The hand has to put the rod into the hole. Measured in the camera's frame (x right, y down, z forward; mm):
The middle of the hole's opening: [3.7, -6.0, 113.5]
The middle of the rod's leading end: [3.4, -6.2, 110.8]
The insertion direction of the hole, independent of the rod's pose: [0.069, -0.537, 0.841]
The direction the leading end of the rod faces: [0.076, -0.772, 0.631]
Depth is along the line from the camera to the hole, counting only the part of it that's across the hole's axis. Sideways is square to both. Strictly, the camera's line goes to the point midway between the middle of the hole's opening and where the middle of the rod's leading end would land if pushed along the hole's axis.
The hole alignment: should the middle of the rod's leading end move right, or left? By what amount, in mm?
0 mm
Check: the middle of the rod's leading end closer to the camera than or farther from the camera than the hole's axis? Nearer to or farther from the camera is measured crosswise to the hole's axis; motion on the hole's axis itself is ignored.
closer
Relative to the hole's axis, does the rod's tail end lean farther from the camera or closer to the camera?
farther
